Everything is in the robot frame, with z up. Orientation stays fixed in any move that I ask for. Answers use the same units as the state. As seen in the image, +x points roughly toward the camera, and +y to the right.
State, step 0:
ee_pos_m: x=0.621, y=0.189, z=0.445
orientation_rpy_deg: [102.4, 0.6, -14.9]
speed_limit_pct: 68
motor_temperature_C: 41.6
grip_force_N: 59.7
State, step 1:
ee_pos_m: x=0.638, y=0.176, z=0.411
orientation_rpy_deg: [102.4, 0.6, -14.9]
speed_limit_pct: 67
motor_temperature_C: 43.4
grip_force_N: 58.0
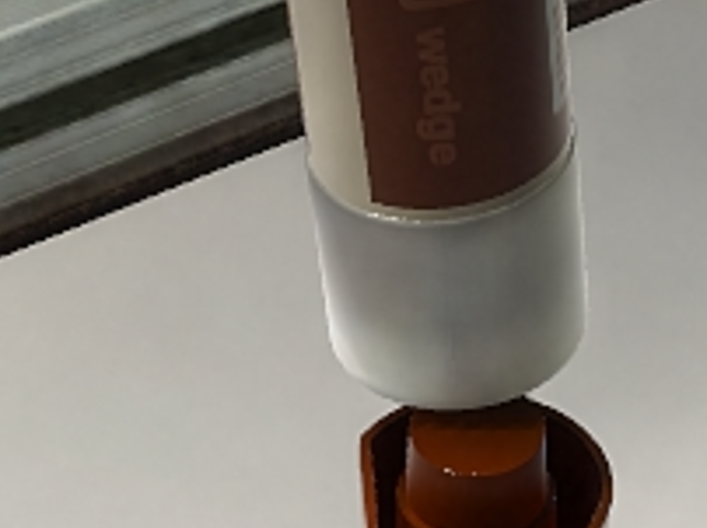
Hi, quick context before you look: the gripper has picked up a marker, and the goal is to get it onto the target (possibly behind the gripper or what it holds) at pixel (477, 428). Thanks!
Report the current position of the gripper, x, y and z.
x=0.638, y=0.176, z=0.411
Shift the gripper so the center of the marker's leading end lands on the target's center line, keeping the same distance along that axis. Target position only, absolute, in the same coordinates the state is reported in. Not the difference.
x=0.647, y=0.176, z=0.411
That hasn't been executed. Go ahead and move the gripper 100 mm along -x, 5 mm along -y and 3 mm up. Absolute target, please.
x=0.538, y=0.171, z=0.414
